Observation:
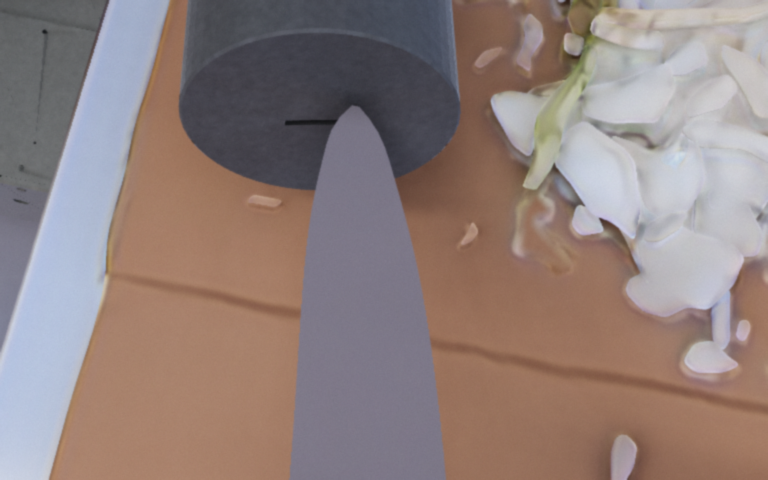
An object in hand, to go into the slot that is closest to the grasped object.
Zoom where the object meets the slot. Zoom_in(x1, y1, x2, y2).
zoom_in(170, 30, 490, 350)
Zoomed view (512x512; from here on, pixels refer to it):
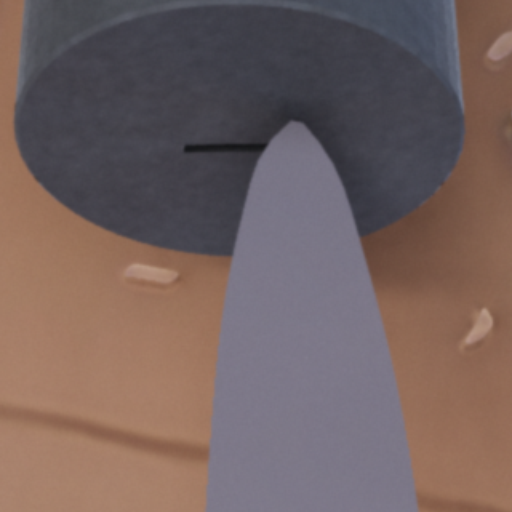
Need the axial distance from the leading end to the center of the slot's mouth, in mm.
0 mm
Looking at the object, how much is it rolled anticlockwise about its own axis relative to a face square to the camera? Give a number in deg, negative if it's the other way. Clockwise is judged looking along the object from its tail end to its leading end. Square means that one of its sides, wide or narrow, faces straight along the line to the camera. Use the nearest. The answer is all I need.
-2.0
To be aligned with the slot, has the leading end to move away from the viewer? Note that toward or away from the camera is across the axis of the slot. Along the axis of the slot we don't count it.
yes
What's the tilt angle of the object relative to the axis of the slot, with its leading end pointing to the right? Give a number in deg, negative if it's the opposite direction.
0.2
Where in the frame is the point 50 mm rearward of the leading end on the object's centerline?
(302, 374)
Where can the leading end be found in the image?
(295, 123)
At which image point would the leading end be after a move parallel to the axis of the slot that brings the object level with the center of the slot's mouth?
(295, 120)
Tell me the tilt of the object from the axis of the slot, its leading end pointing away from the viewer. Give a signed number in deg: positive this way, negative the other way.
20.9
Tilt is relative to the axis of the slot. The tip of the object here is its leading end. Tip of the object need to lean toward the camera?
Yes
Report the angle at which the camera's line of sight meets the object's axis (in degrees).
34.0°
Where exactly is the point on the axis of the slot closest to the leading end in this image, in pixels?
(241, 150)
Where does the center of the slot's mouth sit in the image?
(241, 147)
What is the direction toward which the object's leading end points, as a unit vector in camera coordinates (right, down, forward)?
[-0.04, -0.67, 0.74]
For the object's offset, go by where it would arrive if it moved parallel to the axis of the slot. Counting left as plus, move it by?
8 mm
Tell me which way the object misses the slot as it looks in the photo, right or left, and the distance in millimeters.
Right, 8 millimeters
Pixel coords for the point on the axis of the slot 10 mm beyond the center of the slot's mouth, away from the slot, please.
(241, 207)
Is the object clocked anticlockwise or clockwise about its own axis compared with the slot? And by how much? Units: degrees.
clockwise, 1.5°
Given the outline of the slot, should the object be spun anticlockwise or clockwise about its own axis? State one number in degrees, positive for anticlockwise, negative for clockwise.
1.5
